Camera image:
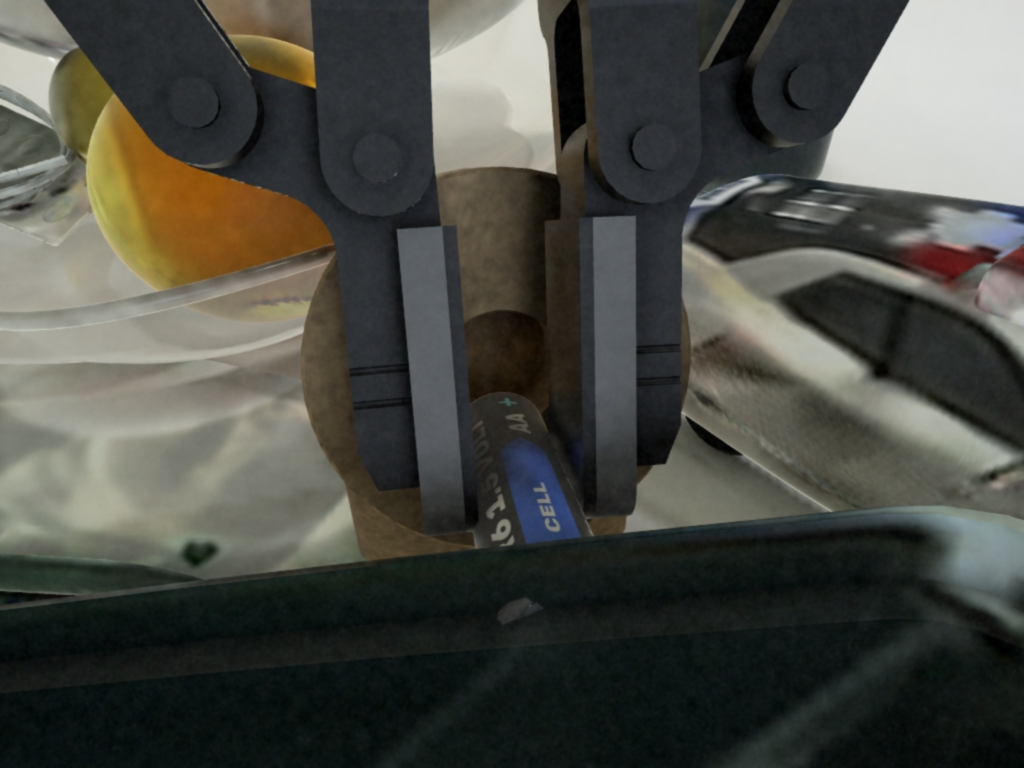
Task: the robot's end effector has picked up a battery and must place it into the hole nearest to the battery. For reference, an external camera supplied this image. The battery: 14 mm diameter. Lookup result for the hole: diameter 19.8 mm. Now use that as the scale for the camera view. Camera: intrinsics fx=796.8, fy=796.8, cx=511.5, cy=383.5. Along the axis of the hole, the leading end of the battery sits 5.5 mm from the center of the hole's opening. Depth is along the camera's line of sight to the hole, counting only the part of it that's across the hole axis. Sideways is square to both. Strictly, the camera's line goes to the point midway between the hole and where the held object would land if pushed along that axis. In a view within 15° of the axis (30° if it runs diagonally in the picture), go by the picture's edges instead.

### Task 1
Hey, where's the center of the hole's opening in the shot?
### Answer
[502, 370]

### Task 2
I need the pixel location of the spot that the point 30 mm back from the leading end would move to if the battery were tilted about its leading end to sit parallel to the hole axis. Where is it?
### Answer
[527, 506]

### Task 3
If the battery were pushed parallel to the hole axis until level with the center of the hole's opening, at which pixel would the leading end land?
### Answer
[495, 418]

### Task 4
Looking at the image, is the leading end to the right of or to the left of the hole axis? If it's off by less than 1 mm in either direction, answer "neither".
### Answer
Left

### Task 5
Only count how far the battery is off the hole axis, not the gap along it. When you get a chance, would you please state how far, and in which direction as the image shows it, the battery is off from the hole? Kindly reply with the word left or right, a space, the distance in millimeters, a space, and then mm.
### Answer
left 4.1 mm

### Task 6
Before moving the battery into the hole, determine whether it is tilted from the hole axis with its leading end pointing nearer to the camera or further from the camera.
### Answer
Nearer

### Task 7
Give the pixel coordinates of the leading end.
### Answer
[498, 429]

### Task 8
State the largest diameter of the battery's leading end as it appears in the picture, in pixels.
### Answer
89 px

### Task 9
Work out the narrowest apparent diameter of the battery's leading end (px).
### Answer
79 px

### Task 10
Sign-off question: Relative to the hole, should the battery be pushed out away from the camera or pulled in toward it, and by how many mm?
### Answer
In toward the camera, 7.1 mm

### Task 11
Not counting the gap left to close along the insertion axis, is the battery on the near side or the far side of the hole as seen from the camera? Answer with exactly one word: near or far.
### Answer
far

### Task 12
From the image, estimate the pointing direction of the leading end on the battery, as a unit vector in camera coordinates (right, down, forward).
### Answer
[-0.14, -0.37, 0.92]

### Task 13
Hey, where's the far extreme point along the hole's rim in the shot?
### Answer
[524, 424]
